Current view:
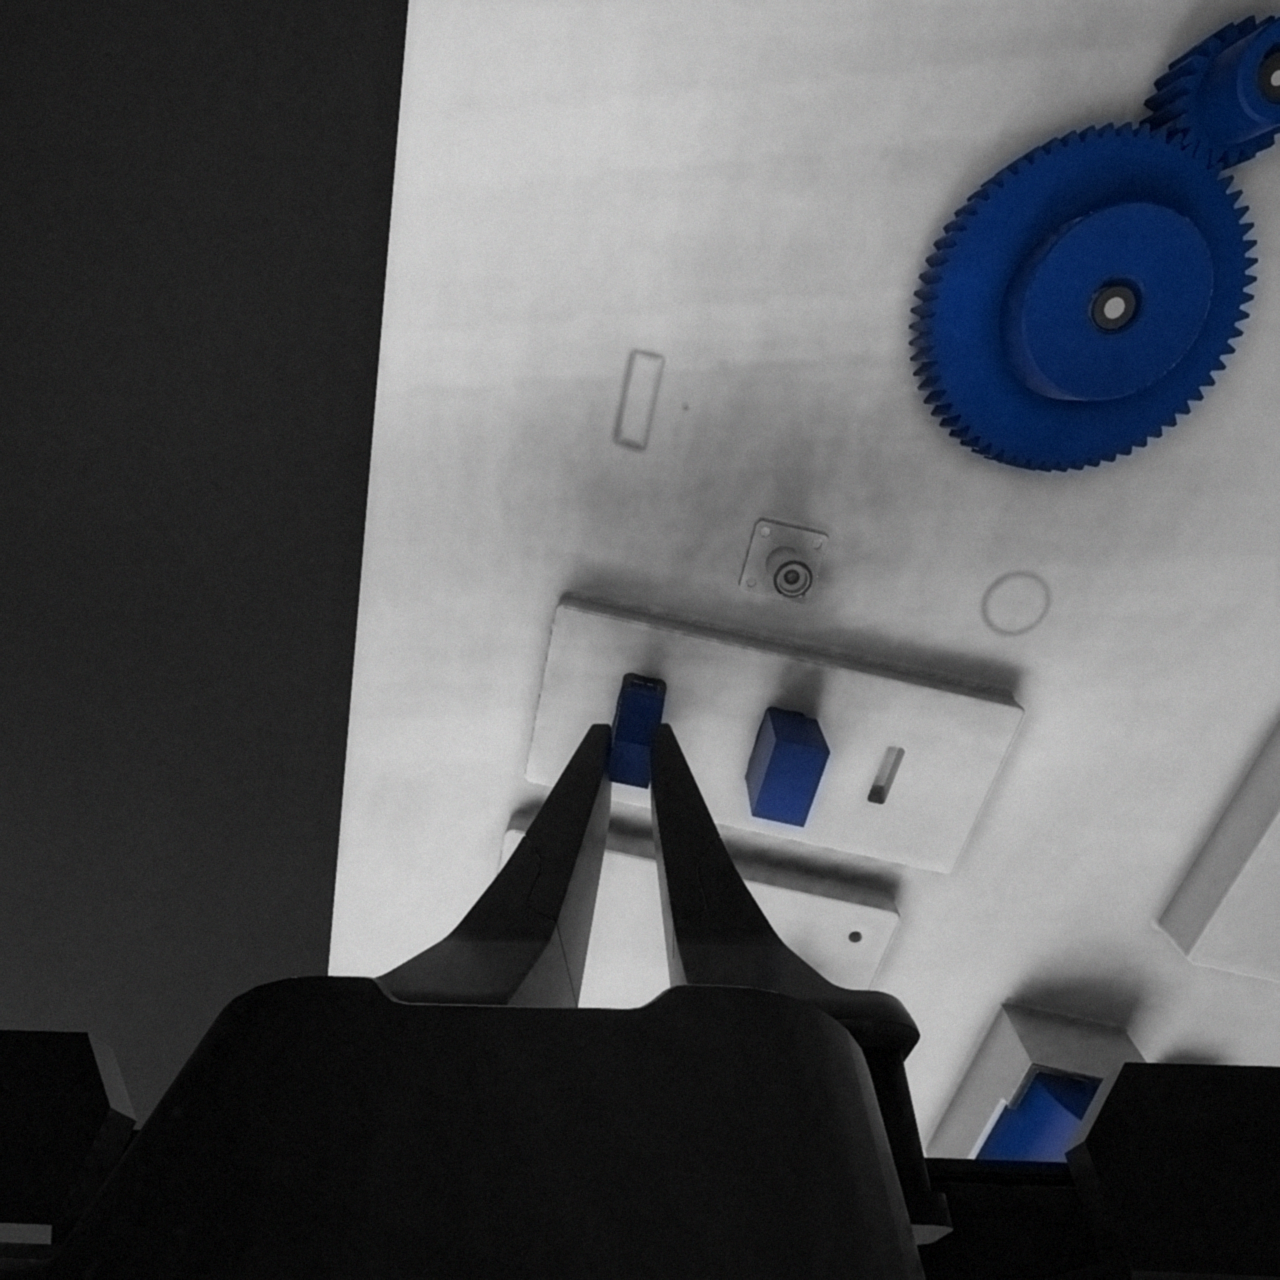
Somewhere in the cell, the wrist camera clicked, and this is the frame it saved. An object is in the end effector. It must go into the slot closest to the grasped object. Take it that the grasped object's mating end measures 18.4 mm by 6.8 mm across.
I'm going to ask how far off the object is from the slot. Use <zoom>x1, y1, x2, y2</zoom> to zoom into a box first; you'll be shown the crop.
<zoom>560, 650, 730, 820</zoom>
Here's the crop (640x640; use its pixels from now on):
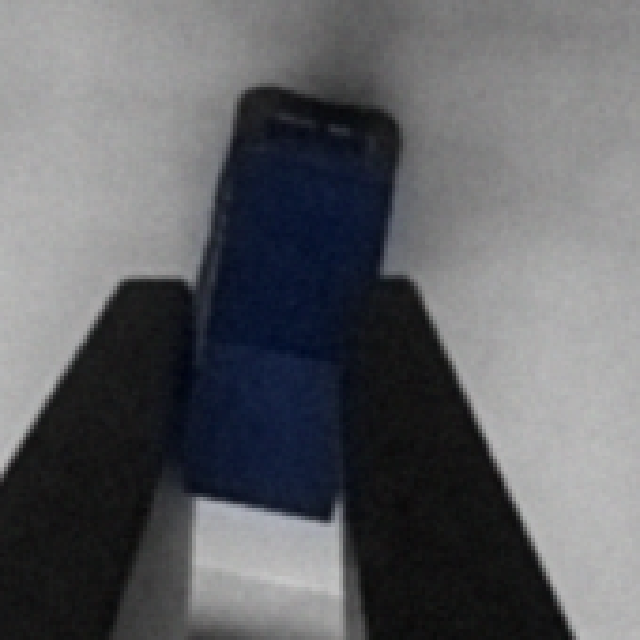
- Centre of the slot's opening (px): (288, 254)
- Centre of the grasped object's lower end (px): (291, 256)
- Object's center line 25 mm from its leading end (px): (269, 420)
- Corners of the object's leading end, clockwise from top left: (268, 116), (369, 137), (315, 391), (216, 371)
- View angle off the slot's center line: 26.4°
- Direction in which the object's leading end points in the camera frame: [0.05, -0.27, 0.96]
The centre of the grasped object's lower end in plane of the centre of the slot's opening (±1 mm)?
Yes
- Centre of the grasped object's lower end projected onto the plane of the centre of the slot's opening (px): (292, 250)
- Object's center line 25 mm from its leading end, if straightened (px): (267, 450)
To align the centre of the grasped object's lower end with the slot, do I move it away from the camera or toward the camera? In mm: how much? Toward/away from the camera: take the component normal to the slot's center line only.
Away, 0.3 mm
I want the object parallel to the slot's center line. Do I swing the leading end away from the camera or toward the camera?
Toward
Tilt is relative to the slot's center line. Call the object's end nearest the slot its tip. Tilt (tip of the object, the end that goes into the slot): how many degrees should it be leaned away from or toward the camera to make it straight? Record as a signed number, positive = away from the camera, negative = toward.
-4.4°
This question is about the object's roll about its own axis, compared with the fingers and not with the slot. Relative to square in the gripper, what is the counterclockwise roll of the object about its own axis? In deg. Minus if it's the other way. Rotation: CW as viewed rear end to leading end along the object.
-11.7
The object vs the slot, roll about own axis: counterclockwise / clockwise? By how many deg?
Counterclockwise, 1.6°
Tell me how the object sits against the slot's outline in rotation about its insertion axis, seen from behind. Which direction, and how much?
Counterclockwise, 1.6 degrees
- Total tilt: 4.4°
